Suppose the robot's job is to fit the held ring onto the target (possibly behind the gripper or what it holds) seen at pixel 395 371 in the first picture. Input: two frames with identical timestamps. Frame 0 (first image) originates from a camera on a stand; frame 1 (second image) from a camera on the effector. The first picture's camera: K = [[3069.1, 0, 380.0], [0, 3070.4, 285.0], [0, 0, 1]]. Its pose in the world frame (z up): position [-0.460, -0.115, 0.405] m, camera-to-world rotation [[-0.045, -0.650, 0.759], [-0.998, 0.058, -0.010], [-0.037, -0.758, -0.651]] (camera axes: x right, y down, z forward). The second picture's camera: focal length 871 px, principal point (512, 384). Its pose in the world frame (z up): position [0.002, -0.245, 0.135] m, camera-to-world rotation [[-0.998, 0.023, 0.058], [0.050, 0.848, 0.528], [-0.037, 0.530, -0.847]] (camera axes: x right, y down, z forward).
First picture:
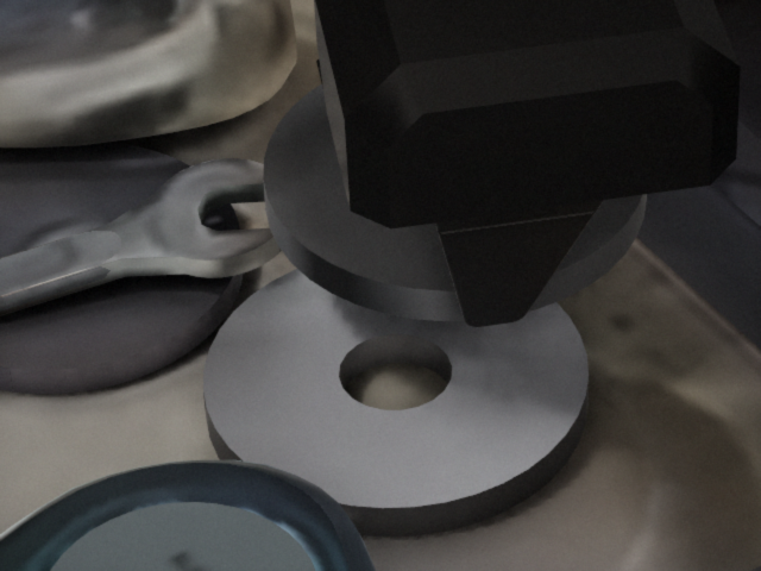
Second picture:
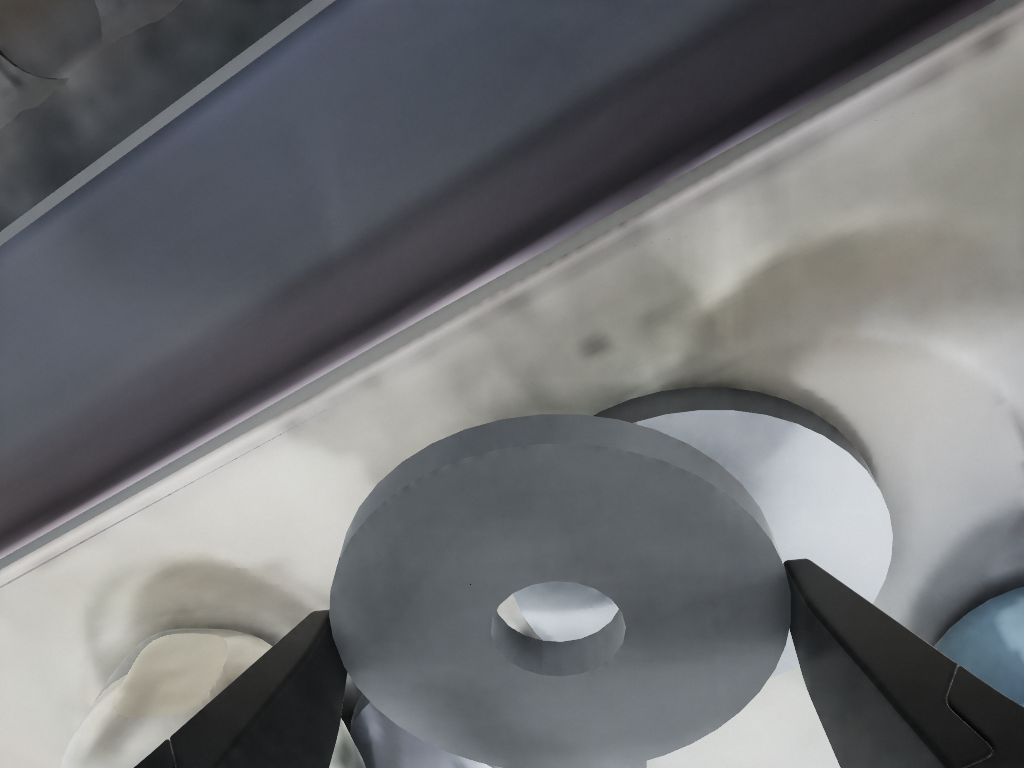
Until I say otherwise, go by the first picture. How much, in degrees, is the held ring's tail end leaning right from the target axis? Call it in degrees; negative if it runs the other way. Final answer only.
1

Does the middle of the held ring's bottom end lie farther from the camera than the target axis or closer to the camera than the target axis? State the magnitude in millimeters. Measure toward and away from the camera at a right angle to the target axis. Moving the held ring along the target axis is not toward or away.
farther, 27.6 mm

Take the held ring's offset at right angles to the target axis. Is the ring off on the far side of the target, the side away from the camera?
Yes
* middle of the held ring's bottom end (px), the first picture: (455, 194)
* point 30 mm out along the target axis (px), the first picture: (389, 252)
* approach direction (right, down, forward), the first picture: [0.04, 0.76, 0.65]
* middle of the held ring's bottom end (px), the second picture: (557, 596)
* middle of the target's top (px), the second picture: (696, 567)
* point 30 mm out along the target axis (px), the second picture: (722, 694)
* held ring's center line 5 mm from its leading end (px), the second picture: (557, 618)
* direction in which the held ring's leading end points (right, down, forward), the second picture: [0.03, -0.52, 0.85]
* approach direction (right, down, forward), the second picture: [0.04, -0.53, 0.85]
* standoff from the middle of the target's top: 21.0 mm
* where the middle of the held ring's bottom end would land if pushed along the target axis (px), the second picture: (556, 515)
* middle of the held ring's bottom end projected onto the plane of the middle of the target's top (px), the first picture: (457, 276)
